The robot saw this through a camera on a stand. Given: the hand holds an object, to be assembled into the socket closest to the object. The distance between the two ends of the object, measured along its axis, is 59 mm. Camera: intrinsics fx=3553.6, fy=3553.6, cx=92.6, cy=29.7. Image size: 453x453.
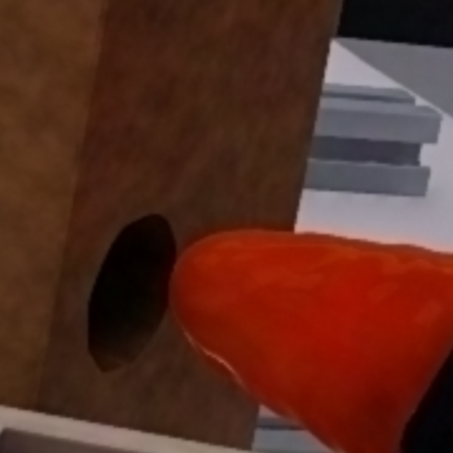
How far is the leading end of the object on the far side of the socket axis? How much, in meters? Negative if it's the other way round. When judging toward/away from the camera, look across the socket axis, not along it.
-0.008
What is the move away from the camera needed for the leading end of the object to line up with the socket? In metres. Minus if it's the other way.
0.008
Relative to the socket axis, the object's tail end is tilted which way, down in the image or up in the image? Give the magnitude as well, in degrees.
1° down
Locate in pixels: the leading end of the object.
[177, 272]
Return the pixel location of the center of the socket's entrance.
[132, 291]
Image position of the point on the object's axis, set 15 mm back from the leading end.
[296, 317]
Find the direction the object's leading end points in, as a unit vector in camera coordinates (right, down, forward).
[-0.84, -0.29, 0.46]
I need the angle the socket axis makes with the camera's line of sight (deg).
63
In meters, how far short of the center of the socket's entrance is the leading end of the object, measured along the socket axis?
0.008 m
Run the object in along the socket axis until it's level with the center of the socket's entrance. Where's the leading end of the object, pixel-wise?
[114, 250]
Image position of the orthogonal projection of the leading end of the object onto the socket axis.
[194, 313]
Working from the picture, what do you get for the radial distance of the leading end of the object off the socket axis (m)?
0.008
